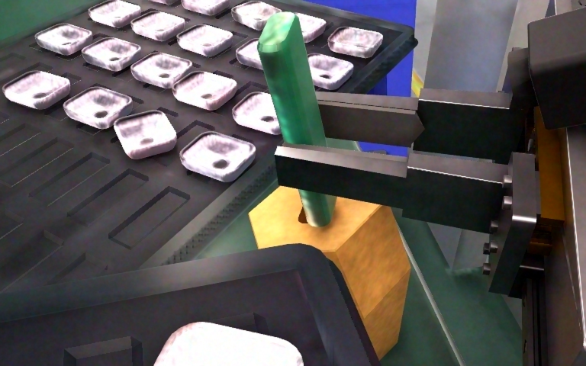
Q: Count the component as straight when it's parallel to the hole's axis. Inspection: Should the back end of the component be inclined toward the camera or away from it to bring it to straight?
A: The back end should be inclined 12.7° away from the camera.

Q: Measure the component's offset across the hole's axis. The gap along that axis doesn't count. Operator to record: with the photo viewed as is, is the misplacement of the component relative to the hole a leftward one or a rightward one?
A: Rightward

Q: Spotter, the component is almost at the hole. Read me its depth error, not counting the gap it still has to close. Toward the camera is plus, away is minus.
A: +10.3 mm

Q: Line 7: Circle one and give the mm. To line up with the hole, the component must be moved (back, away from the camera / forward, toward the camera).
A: Back, away from the camera, 10.3 mm

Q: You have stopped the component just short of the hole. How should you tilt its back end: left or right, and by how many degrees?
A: Left, 5.7°
